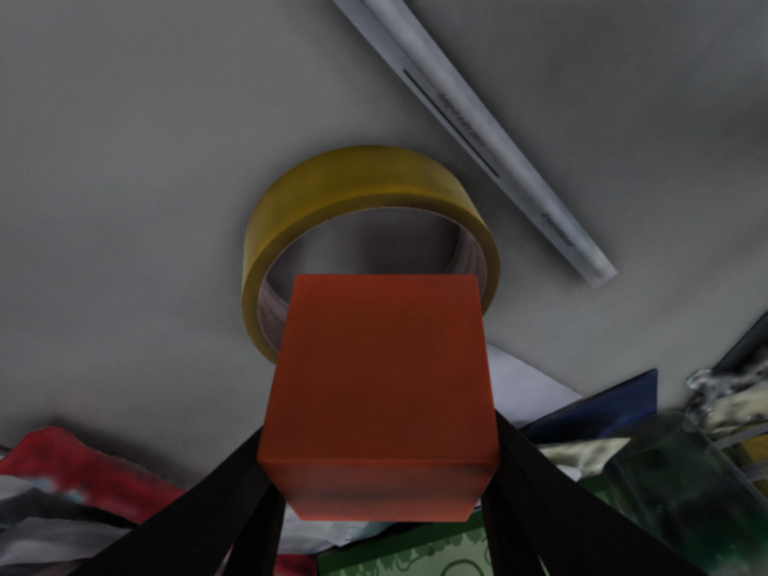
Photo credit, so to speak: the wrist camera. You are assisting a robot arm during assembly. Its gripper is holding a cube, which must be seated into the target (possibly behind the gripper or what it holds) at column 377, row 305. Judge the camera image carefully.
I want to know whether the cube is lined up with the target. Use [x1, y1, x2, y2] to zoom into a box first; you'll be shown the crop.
[190, 126, 640, 576]
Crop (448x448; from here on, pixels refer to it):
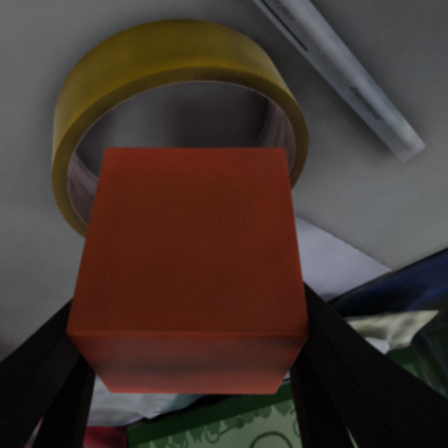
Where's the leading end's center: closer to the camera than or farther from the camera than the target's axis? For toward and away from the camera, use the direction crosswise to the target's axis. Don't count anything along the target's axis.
Closer
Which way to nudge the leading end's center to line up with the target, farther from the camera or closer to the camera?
Farther
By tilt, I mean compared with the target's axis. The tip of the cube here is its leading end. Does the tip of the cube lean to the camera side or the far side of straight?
It leans to the camera side, by 6°.
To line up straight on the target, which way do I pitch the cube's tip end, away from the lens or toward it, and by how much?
Away from the lens, 6°
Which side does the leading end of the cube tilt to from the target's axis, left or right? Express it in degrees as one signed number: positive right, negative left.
13
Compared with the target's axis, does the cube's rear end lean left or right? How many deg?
Left, 13 degrees
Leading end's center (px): [195, 199]
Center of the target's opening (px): [186, 178]
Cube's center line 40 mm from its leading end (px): [194, 330]
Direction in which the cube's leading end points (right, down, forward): [0.01, -0.77, 0.64]
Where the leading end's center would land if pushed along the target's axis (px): [187, 171]
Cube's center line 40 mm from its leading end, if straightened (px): [229, 318]
